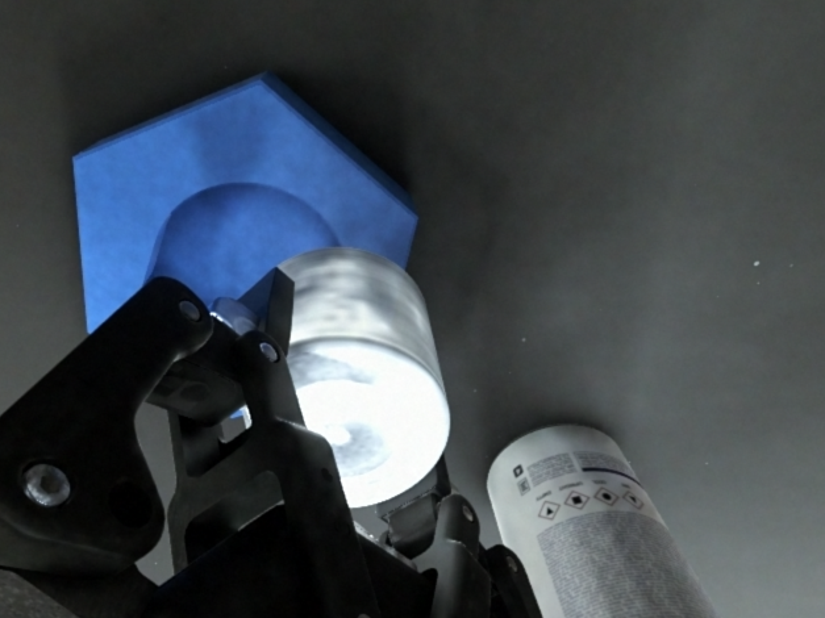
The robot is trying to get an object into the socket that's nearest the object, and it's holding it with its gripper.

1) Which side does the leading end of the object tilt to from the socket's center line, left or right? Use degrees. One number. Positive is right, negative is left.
-1

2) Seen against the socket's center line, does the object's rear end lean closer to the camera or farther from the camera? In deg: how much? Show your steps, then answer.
If it were straight, the object would be seen about 30° from end-on
It's seen about 33° from end-on
Its rear end leans 33 - 30 = 3° farther from the camera, so its leading end points closer to the camera
So: farther, 3°

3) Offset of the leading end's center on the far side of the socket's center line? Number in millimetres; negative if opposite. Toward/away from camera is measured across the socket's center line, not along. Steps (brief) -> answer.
Leading end at [330, 330], socket at [243, 278]
Gap along the axis ≈ 4.9 mm
Pushed straight in, it lands at [330, 322]
Its miss has a component of 27.1 px farther from the camera
Scale that way ≈ 2.73 px/mm
Offset = 27.1 / 2.73 = 9.9 mm
So: +9.9

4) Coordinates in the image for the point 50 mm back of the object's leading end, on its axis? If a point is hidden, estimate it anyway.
[328, 436]

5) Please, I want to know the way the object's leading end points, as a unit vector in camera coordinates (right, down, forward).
[-0.01, -0.59, 0.80]

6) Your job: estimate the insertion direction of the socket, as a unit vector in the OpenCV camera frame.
[-0.01, -0.55, 0.84]

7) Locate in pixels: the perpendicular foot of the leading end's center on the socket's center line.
[240, 285]

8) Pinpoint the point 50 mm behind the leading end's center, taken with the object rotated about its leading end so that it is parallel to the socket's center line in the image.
[327, 428]

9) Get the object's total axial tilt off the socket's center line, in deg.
3°
